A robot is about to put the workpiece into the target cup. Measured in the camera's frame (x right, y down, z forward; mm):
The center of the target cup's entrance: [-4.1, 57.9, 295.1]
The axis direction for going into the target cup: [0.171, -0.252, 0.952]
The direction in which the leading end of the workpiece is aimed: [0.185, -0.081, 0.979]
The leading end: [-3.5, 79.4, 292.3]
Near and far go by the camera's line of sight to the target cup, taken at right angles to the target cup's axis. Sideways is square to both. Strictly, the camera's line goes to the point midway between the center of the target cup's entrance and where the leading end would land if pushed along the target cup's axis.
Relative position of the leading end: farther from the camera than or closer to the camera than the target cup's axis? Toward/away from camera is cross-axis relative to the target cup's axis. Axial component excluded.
farther
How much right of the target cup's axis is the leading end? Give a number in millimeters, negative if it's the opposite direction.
8
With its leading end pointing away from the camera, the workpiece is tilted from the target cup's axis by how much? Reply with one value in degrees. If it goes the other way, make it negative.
9
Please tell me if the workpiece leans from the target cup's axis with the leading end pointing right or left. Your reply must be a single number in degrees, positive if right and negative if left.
4
